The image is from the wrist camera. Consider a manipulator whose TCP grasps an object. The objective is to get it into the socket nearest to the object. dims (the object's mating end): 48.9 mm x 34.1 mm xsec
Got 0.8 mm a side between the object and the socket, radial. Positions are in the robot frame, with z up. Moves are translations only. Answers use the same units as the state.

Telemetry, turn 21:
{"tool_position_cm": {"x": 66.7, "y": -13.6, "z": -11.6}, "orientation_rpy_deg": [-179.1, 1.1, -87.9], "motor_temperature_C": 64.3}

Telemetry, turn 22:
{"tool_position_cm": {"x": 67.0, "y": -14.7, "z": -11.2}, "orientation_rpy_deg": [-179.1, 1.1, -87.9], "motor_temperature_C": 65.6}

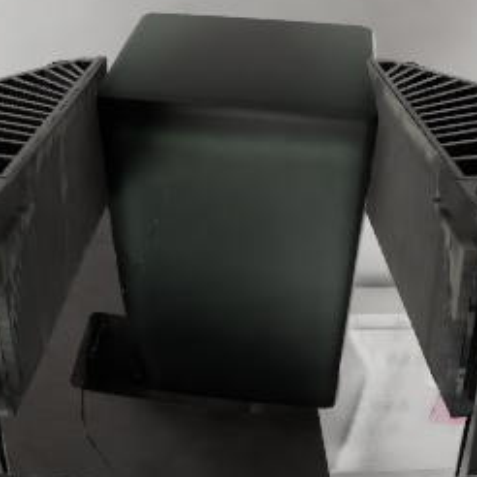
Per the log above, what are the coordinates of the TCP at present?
{"x": 67.0, "y": -14.7, "z": -11.2}
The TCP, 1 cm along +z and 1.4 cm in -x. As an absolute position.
{"x": 65.6, "y": -14.7, "z": -10.2}
